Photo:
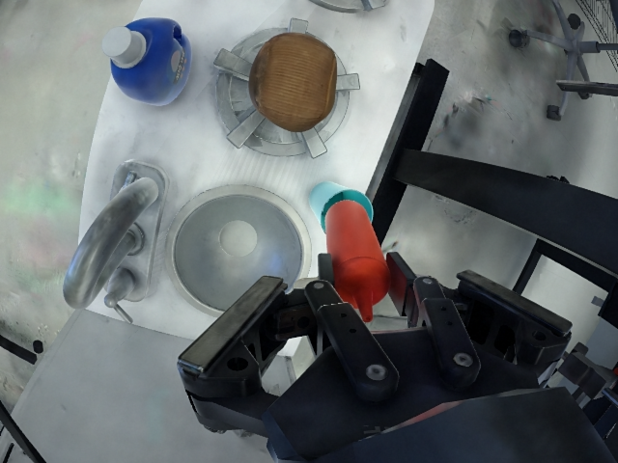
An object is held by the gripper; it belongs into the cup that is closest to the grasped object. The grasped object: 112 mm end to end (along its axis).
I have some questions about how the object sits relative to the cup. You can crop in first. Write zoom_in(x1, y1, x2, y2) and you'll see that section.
zoom_in(250, 90, 520, 360)
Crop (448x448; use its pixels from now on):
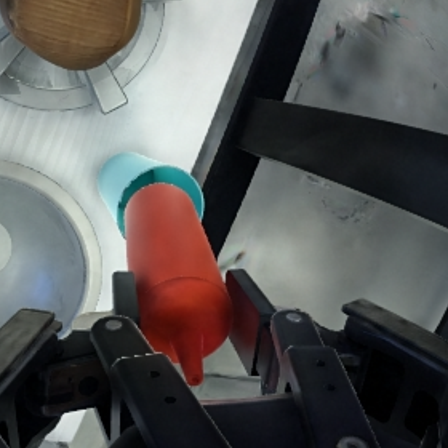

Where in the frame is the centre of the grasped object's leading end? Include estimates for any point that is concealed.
(159, 215)

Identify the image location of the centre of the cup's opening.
(161, 211)

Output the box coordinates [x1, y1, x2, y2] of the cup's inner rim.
[118, 167, 202, 252]

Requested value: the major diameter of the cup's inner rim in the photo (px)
89 px

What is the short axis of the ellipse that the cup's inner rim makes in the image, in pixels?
79 px

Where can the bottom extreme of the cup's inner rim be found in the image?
(159, 252)

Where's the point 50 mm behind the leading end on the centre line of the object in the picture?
(171, 269)

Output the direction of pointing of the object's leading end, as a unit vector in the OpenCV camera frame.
[0.02, -0.46, 0.89]

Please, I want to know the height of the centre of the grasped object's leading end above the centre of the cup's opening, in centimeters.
1.85 cm

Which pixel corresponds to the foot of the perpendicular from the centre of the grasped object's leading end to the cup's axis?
(174, 222)

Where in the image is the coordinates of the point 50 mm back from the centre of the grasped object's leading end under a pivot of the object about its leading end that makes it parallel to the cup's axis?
(202, 253)

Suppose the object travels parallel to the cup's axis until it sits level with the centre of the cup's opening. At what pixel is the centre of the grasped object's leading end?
(147, 204)

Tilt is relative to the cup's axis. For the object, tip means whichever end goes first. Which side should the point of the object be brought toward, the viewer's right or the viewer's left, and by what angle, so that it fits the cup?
The viewer's left, 14°

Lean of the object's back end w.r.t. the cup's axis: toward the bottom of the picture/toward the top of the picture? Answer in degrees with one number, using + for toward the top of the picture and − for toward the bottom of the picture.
-7

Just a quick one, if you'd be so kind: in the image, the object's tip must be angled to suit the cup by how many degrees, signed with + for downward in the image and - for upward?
+7°

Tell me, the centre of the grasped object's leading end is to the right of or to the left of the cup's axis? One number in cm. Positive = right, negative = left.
-0.82

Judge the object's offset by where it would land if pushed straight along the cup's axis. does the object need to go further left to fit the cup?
no

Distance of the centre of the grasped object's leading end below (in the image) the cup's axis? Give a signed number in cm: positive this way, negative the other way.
-0.43

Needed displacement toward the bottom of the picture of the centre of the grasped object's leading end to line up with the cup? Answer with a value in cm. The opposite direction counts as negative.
0.43

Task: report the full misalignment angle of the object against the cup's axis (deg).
16 degrees
